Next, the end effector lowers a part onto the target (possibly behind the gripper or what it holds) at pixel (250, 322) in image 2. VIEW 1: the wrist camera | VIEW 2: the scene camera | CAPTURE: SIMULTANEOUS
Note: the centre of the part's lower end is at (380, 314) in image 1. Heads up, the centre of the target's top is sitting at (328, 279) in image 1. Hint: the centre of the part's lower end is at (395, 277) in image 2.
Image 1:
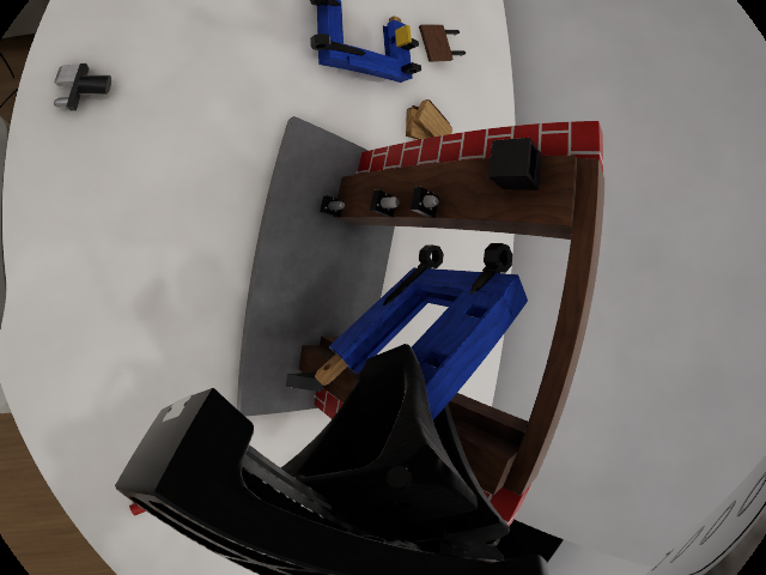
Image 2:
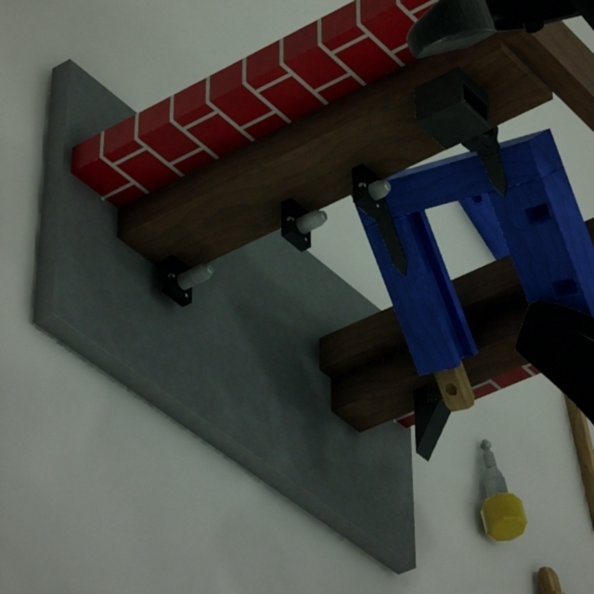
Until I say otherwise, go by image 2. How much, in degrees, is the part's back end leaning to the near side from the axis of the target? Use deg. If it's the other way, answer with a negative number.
11
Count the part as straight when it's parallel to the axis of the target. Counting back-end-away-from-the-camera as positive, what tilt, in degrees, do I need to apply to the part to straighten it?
11 degrees
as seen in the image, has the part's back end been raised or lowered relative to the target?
it's been lowered.
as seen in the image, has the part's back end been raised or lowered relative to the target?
it's been lowered.
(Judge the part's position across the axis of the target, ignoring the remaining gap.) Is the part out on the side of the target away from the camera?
Yes
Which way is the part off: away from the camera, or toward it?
away
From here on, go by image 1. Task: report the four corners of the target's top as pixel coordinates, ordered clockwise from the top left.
(293, 115), (406, 169), (360, 402), (239, 417)
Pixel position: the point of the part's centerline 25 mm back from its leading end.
(402, 321)
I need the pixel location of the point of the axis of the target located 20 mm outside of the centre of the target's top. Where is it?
(343, 283)
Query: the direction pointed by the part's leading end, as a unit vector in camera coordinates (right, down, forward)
[-0.50, -0.09, 0.86]
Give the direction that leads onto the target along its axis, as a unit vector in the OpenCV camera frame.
[-0.68, -0.17, 0.72]
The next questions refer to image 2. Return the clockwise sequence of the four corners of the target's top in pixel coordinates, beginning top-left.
(69, 56), (408, 330), (417, 569), (51, 313)
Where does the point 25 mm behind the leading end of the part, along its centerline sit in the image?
(448, 264)
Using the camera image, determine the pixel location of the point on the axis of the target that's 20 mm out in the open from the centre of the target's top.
(291, 304)
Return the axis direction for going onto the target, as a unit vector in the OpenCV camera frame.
[-0.80, 0.36, 0.48]
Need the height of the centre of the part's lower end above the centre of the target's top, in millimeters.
59.1
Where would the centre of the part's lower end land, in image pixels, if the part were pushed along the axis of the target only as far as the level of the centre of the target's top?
(270, 333)
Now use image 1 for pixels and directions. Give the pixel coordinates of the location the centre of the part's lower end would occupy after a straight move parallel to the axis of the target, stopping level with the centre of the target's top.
(327, 296)
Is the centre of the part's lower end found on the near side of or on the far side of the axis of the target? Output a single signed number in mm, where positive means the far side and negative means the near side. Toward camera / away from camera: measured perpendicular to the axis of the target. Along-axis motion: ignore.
4.1
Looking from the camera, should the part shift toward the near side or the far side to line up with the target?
Near side
